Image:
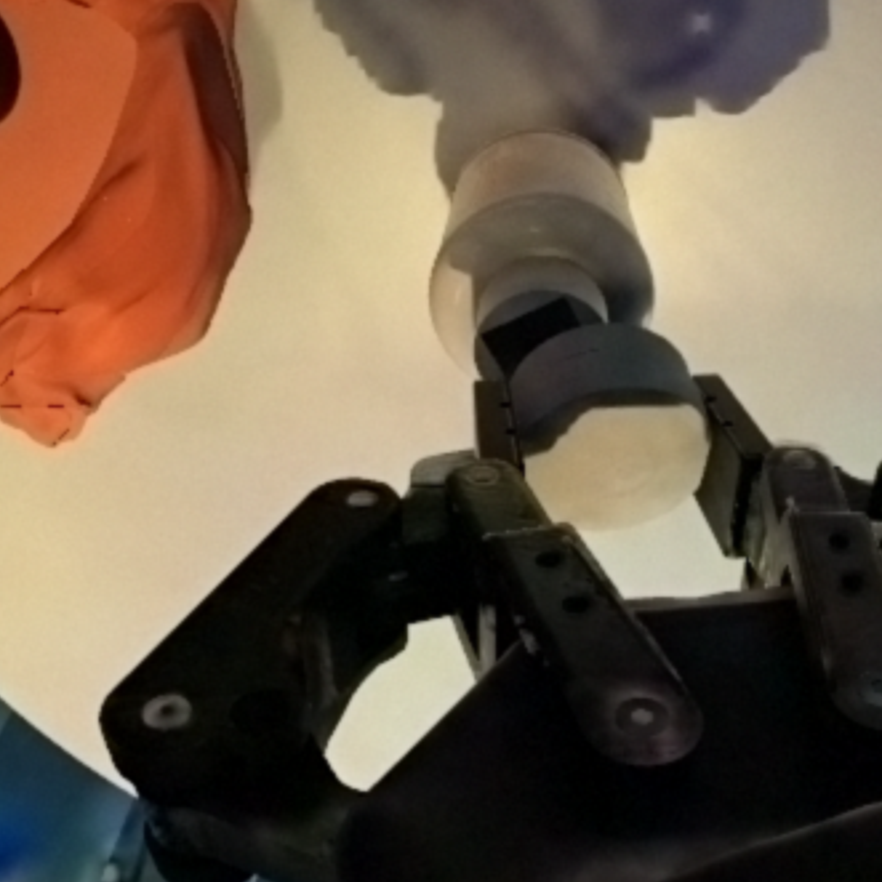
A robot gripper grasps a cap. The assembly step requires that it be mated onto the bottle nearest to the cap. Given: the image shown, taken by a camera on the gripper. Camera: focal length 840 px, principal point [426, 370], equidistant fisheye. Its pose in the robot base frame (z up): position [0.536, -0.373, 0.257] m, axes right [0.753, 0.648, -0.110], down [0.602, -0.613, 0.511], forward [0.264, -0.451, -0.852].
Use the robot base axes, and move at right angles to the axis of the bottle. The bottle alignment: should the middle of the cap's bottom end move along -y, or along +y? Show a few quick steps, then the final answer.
Move right ≈ -11.3 mm, along [0.65, 0.76, 0.00]
Move to the far side ≈ -0.8 mm, along [0.76, -0.65, 0.00]
y: -11.3 × 0.76 + -0.8 × -0.65 = -8.1 mm
So: -y
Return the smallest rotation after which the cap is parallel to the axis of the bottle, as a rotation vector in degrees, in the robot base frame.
[-3, -10, 0]
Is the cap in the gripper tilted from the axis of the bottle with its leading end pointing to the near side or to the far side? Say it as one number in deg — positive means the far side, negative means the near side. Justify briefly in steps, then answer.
If it were straight, the cap would be seen about 33° from end-on
It's seen about 43° from end-on
Its tail end leans 43 - 33 = 10° to the far side, so its leading end points to the near side
So: -10
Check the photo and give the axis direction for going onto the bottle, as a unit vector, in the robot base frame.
[0.00, 0.00, -1.00]
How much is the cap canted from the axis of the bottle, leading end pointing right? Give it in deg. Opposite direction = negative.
-4
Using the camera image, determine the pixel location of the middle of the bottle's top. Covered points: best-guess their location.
[543, 353]
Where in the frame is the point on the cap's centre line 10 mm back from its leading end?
[606, 433]
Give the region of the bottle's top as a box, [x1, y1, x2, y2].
[473, 289, 613, 411]
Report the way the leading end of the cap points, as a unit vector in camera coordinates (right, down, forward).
[0.01, -0.64, 0.77]
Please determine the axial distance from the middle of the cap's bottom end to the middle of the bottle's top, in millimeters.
19.0
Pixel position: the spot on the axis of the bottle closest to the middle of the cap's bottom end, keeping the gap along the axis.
[543, 399]
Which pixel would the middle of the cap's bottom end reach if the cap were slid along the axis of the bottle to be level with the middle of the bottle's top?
[593, 352]
